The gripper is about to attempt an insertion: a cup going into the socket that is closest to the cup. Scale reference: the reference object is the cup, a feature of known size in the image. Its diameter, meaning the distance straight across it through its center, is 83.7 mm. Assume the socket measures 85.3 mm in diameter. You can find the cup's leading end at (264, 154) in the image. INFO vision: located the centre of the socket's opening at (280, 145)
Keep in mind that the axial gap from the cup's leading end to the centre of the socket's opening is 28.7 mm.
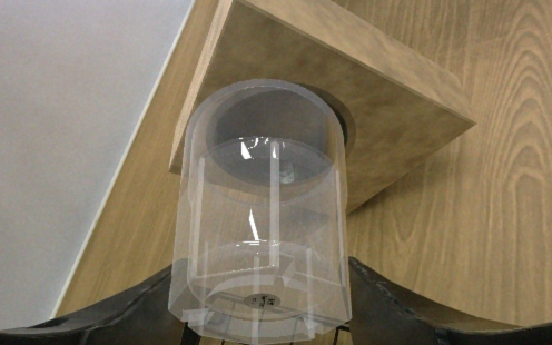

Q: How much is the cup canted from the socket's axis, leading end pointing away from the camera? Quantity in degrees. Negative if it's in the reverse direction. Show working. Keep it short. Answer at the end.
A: If it were straight, the cup would be seen about 50° from end-on
It's seen about 39° from end-on
Its rear end leans 50 - 39 = 11° toward the camera, so its leading end points away from the camera
Answer: 11

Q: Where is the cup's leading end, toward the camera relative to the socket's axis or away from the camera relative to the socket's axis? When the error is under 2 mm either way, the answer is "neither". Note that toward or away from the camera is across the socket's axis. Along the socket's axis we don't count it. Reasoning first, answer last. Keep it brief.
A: Leading end at (264, 154), socket at (280, 145)
Gap along the axis ≈ 28.7 mm
Pushed straight in, it lands at (264, 116)
Its miss has a component of 29.4 px toward the camera
Scale that way ≈ 1.18 px/mm
Offset = 29.4 / 1.18 = 24.9 mm
Answer: toward

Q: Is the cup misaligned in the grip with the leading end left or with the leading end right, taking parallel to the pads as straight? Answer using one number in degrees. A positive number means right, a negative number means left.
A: 0
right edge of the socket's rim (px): (346, 143)
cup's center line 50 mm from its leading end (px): (263, 228)
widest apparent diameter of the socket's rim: 134 px
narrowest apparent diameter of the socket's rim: 93 px
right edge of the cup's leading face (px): (343, 153)
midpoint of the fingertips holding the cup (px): (265, 254)
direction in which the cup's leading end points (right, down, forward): [0.00, -0.78, 0.63]
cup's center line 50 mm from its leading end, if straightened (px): (265, 239)
